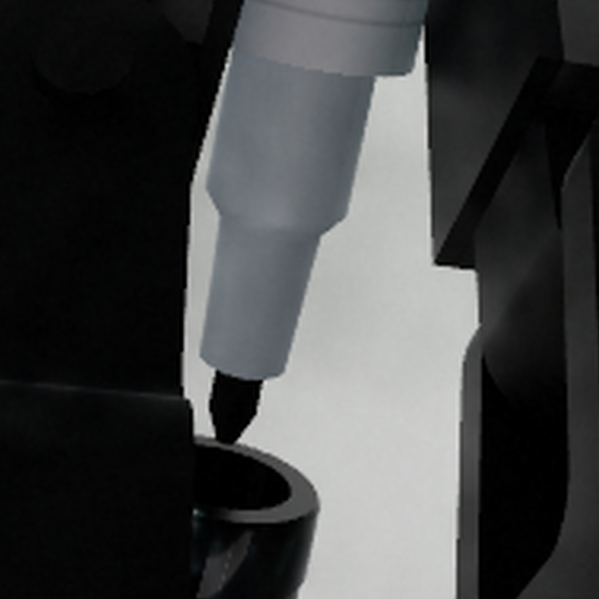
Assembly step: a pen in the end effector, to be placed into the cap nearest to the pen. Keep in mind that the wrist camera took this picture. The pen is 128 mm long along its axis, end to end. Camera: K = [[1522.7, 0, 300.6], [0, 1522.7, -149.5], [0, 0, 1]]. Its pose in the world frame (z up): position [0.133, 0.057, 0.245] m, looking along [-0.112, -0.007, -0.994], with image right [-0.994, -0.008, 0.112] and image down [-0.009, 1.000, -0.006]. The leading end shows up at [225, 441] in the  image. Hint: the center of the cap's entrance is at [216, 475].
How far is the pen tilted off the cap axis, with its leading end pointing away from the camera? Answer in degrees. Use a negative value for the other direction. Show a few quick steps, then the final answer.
If it were straight, the pen would be seen about 70° from end-on
It's seen about 65° from end-on
Its tail end leans 70 - 65 = 5° closer to the camera, so its leading end points farther from the camera
Answer: +5
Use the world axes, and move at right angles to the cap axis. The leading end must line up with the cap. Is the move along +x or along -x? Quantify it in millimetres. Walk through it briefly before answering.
Move right ≈ -0.1 mm, along [-0.97, 0.20, 0.14]
Move farther from the camera ≈ -1.6 mm, along [-0.14, 0.03, -0.99]
x: -0.1 × -0.97 + -1.6 × -0.14 = 0.3 mm
Answer: 0.3 mm +x
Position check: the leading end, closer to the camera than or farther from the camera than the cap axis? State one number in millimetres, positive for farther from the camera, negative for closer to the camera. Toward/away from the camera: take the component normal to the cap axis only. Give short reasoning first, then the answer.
Leading end at [225, 441], cap at [216, 475]
Gap along the axis ≈ 2.1 mm
Pushed straight in, it lands at [220, 468]
Its miss has a component of 8.1 px farther from the camera
Scale that way ≈ 4.99 px/mm
Offset = 8.1 / 4.99 = 1.6 mm
Answer: +1.6
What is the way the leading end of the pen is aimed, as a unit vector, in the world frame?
[0.18, 0.98, -0.10]
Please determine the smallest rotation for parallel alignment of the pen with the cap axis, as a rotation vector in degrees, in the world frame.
[5, -1, -1]
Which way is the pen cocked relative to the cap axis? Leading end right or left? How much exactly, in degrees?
0 degrees
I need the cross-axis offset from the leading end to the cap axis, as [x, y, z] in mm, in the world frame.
[0.3, -0.1, 1.6]
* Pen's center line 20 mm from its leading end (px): [277, 192]
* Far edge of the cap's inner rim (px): [222, 448]
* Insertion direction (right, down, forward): [-0.21, 0.98, -0.03]
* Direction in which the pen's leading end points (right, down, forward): [-0.20, 0.98, 0.07]
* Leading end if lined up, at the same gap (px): [222, 448]
